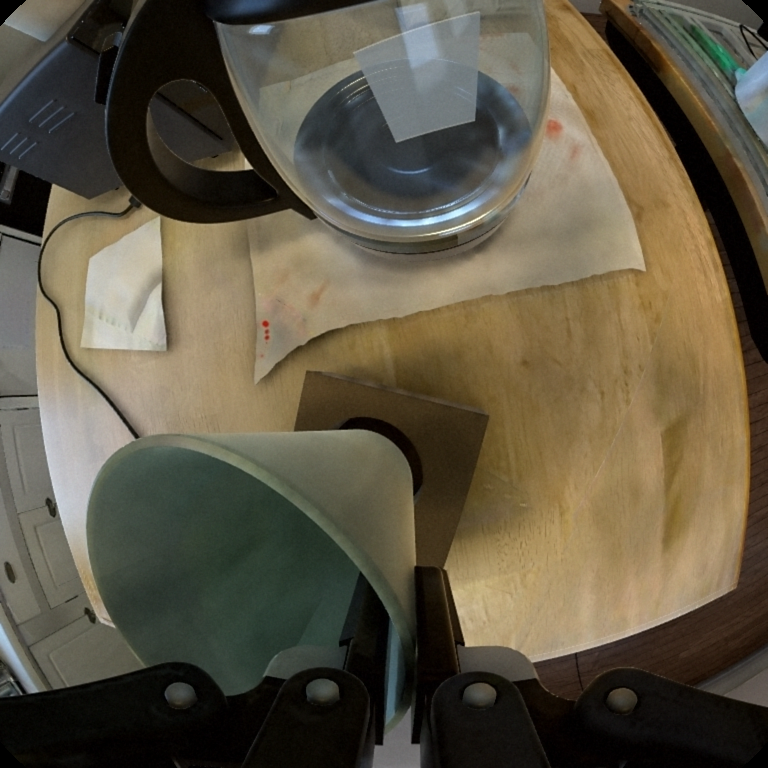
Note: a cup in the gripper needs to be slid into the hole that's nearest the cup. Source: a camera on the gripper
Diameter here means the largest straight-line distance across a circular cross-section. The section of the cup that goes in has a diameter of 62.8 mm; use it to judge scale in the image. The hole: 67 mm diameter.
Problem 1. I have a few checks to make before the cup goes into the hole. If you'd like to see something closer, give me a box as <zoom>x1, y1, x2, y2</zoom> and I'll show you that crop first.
<zoom>180, 380, 510, 710</zoom>
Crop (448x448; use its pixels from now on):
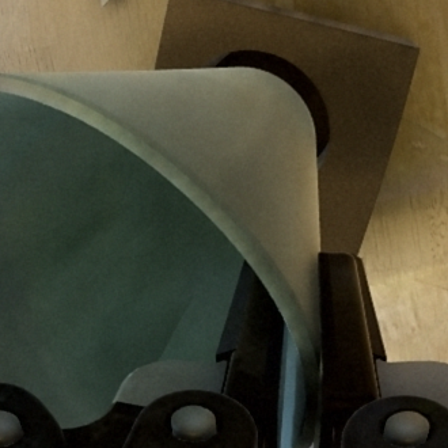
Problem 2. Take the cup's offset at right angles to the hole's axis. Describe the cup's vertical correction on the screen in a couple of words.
Move it down
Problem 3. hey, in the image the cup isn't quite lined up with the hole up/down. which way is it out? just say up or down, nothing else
up
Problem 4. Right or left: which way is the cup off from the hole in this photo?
It's off to the right.
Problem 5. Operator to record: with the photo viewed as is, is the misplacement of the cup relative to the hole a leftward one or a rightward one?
Rightward
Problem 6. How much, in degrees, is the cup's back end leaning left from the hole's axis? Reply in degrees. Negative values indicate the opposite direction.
0
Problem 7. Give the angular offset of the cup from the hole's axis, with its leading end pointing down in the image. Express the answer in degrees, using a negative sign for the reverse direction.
-1
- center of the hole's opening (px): (249, 129)
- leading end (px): (244, 136)
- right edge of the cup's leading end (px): (316, 140)
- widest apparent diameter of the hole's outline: 158 px
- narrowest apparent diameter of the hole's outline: 147 px
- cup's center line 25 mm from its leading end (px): (225, 157)
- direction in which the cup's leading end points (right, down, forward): [0.19, -0.02, 0.98]
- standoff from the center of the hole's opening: 19.5 mm
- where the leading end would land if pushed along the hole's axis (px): (256, 124)
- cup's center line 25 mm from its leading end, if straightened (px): (226, 156)
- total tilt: 1 deg
